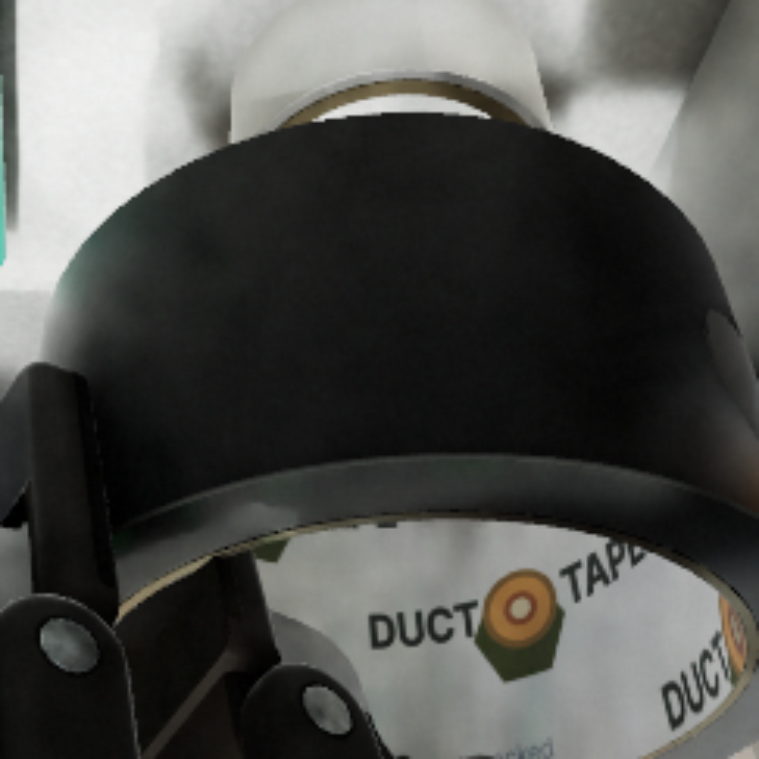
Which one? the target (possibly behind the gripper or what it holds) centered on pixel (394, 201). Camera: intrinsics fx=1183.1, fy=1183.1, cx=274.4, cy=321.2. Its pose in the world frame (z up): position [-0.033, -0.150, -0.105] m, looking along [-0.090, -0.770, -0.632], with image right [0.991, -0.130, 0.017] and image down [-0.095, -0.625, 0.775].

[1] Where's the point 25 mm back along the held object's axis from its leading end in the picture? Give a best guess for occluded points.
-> [391, 521]
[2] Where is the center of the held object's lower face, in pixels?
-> [378, 372]
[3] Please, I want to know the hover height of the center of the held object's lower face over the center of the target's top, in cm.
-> 2.0 cm
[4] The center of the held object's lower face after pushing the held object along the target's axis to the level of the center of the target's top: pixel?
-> [369, 268]
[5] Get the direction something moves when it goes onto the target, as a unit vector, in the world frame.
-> [0.00, 0.00, -1.00]
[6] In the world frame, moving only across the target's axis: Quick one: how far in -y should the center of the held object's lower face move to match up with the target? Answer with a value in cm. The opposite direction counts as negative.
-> -1.4
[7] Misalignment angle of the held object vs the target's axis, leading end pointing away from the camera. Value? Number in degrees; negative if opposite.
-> 2
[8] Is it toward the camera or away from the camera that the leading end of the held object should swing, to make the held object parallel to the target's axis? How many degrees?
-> Toward, 2°
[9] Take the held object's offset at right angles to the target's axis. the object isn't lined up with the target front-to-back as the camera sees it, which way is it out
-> back, away from the camera
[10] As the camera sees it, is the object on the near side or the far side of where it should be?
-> the far side
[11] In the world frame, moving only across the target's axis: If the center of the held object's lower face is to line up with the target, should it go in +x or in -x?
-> +x
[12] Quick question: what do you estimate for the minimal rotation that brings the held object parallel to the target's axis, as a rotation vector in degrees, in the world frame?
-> [2, 0, 0]
